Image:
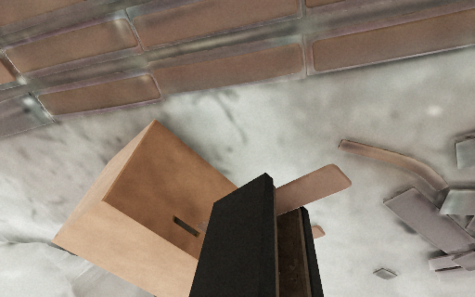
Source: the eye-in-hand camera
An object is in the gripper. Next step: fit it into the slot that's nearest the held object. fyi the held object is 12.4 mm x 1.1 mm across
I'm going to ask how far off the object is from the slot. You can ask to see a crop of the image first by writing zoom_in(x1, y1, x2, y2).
zoom_in(150, 180, 250, 280)
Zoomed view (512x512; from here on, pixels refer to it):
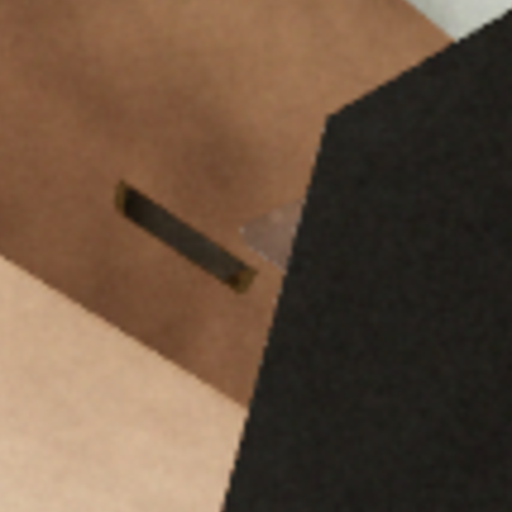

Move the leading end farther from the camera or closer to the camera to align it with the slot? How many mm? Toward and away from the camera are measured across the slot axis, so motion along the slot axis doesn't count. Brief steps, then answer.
Leading end at (284, 270), slot at (185, 239)
Gap along the axis ≈ 6.4 mm
Pushed straight in, it lands at (235, 293)
Its miss has a component of 24.2 px farther from the camera
Scale that way ≈ 8.7 px/mm
Offset = 24.2 / 8.7 = 2.8 mm
Final answer: 2.8 mm closer

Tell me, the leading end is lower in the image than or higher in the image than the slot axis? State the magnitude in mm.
6.1 mm lower

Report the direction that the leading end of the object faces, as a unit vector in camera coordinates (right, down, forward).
[-0.72, 0.44, 0.54]

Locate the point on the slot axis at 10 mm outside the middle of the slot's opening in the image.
(261, 199)
